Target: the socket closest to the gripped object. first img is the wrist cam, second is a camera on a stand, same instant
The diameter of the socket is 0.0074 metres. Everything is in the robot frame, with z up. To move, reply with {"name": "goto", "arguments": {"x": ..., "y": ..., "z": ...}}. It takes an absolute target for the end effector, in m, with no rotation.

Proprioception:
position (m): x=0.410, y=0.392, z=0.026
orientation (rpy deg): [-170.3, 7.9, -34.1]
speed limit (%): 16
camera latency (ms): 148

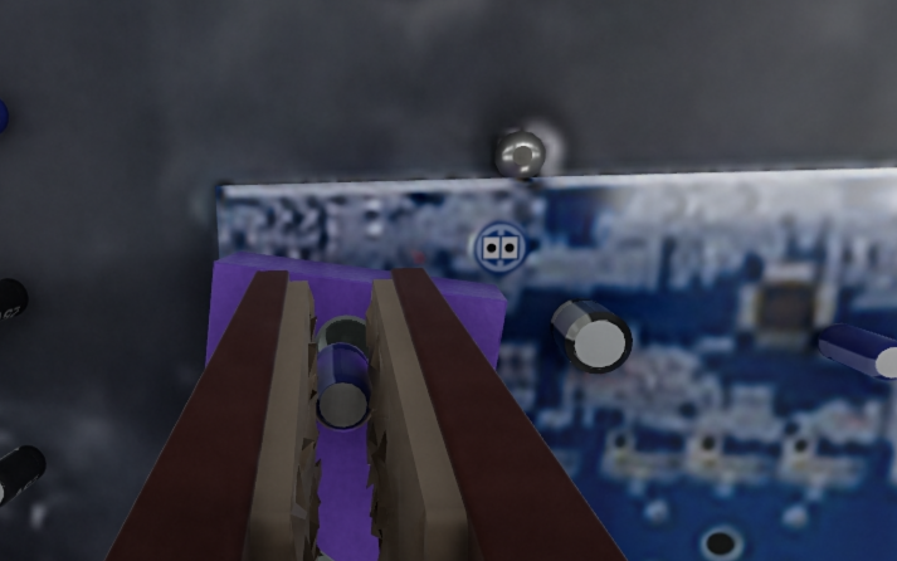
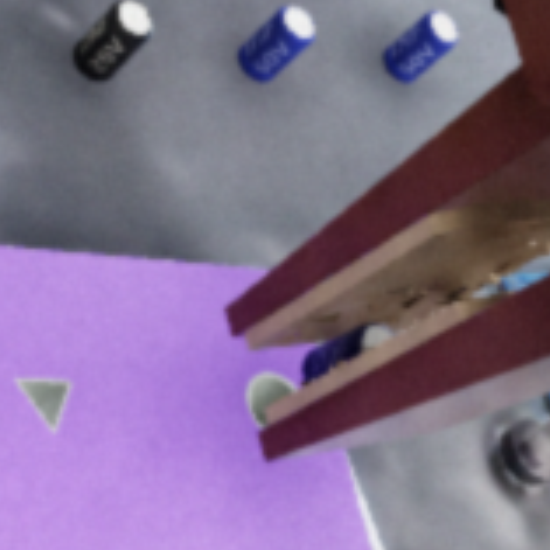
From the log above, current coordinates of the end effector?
x=0.410, y=0.392, z=0.026
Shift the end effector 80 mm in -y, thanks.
{"name": "goto", "arguments": {"x": 0.410, "y": 0.312, "z": 0.026}}
